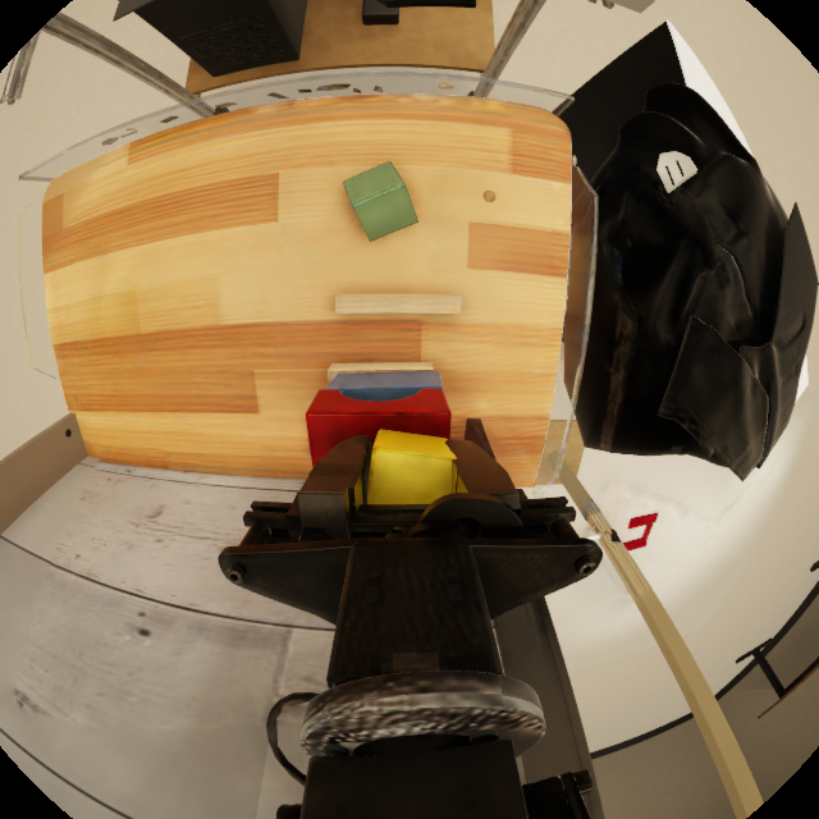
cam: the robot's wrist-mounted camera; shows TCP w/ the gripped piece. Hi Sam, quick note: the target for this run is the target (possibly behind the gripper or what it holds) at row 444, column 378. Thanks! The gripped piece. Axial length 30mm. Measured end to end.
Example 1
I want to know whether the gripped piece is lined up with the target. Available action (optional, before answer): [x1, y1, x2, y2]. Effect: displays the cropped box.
[220, 270, 590, 640]
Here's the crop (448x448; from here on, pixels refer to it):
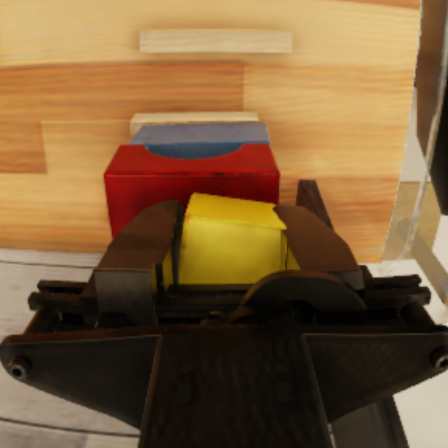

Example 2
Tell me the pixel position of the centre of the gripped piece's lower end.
[228, 239]

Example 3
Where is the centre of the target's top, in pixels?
[192, 211]

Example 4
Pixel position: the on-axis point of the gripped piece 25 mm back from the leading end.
[229, 264]

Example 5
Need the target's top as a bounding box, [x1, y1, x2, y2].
[102, 170, 280, 247]

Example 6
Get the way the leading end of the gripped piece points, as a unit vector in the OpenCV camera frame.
[-0.02, -0.13, 0.99]

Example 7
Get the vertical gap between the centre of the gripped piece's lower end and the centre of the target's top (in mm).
7 mm

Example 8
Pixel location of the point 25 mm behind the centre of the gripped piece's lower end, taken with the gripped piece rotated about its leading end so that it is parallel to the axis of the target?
[230, 283]

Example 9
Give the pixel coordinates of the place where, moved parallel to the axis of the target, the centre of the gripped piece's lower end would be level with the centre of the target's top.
[227, 228]

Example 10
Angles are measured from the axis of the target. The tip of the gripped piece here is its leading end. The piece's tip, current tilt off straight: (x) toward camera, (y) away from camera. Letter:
y

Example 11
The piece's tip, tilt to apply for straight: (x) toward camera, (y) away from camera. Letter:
x

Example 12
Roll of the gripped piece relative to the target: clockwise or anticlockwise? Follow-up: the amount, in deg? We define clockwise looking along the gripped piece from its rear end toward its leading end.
clockwise, 9 degrees

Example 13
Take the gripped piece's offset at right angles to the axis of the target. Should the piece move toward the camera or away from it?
toward

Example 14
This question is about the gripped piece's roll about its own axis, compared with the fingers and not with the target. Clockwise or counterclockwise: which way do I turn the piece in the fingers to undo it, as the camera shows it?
counterclockwise
